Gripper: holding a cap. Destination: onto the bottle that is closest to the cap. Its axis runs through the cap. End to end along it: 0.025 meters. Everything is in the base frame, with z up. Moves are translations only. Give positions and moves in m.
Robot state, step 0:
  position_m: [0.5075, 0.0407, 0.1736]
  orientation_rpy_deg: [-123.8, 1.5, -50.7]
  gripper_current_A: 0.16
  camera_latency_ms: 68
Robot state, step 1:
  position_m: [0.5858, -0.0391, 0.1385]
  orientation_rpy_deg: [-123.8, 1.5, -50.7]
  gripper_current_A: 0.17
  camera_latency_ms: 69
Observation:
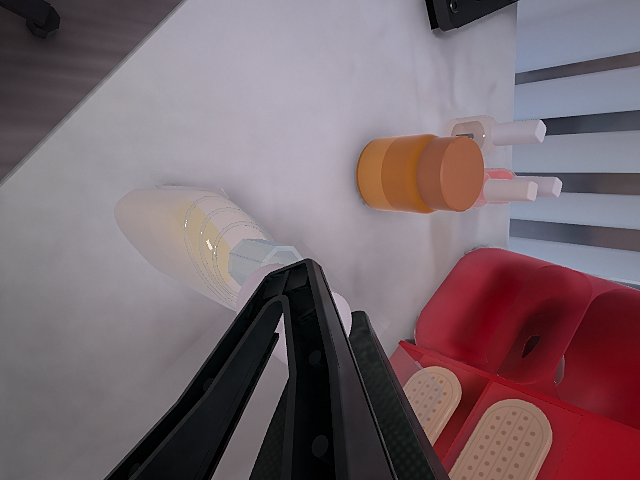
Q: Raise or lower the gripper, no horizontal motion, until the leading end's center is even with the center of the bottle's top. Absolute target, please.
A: [0.5858, -0.0391, 0.1314]

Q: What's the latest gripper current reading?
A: 0.17 A

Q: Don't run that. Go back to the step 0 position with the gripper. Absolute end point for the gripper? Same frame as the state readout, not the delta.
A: [0.5075, 0.0407, 0.1736]

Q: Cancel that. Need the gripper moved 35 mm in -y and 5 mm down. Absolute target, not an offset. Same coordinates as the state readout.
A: [0.5858, -0.0741, 0.1335]
